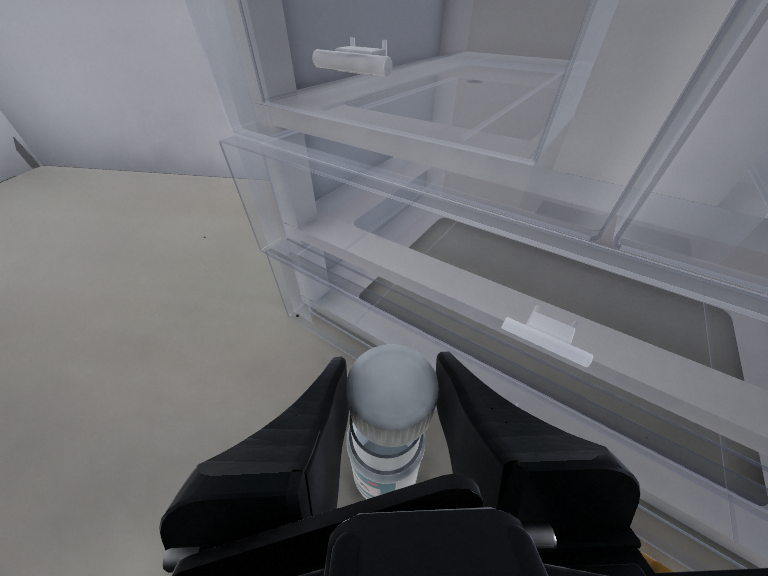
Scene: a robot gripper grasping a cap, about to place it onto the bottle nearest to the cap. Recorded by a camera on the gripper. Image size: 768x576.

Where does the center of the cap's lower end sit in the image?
(391, 402)

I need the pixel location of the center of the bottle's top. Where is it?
(386, 418)

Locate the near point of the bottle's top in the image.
(384, 458)

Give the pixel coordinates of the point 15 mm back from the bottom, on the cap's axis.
(392, 385)

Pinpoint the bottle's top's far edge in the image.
(387, 383)

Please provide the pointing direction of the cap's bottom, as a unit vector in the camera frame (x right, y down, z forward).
[0.00, 0.71, 0.70]

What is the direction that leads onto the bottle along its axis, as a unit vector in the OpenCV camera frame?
[-0.01, 0.72, 0.69]

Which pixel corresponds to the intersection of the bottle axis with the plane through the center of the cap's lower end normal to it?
(386, 415)

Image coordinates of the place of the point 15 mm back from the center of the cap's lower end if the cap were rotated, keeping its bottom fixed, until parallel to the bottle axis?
(392, 384)

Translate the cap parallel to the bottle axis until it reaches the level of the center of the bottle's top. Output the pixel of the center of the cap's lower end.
(391, 405)

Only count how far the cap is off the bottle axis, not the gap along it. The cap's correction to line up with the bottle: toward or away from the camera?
Toward

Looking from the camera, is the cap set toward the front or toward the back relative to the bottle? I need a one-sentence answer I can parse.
It is set toward the back.
